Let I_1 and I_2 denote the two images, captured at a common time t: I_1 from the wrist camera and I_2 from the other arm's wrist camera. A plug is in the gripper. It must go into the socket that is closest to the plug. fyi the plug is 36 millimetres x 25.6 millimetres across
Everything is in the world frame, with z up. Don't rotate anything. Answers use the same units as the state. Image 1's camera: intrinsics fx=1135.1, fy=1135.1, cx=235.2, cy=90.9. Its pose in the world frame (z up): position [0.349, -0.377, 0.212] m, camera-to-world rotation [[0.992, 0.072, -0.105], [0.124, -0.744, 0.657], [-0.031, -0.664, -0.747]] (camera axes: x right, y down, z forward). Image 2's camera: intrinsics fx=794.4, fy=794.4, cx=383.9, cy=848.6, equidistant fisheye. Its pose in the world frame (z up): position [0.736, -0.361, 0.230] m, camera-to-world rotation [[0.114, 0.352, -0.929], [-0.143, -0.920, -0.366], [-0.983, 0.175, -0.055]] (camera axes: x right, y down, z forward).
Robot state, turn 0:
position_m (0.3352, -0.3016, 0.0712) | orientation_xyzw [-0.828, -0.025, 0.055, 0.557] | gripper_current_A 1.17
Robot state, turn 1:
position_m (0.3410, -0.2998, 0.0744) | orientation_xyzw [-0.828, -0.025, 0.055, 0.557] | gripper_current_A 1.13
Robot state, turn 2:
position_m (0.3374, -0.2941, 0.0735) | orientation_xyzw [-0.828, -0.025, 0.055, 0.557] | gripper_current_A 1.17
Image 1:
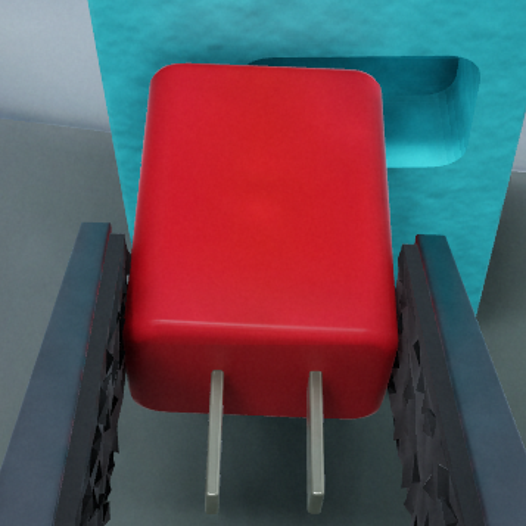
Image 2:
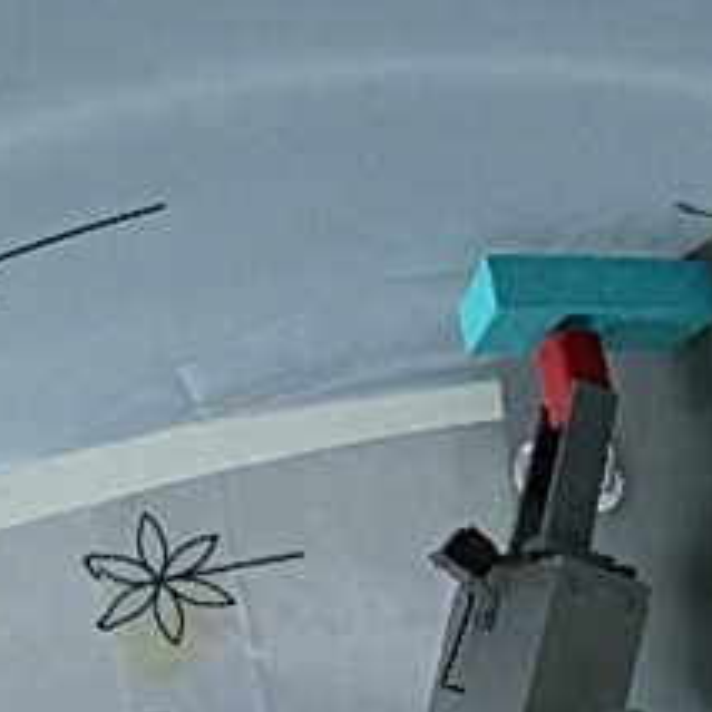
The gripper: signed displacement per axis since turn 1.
(-0.0036, 0.0057, -0.0009)
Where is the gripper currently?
(0.3374, -0.2941, 0.0735)
